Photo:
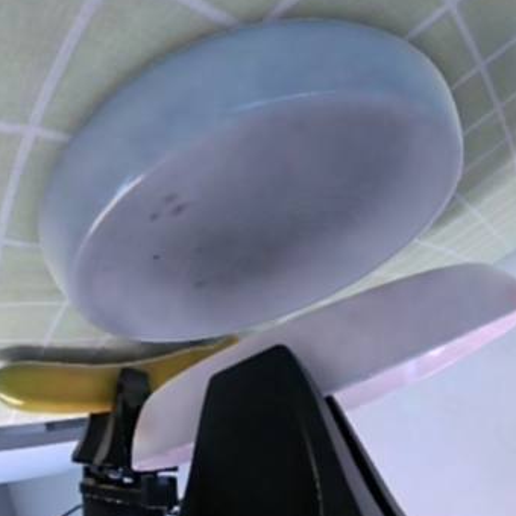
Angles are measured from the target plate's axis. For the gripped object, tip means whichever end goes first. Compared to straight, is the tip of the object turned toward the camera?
No
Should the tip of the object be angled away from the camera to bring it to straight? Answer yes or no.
no
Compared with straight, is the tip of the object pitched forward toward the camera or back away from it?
The tip is pitched back away from the camera.
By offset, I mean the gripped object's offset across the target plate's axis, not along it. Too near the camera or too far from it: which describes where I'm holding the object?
Too far from it.
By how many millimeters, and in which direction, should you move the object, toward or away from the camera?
29.8 mm toward the camera
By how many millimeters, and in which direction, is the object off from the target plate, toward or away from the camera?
29.8 mm away from the camera
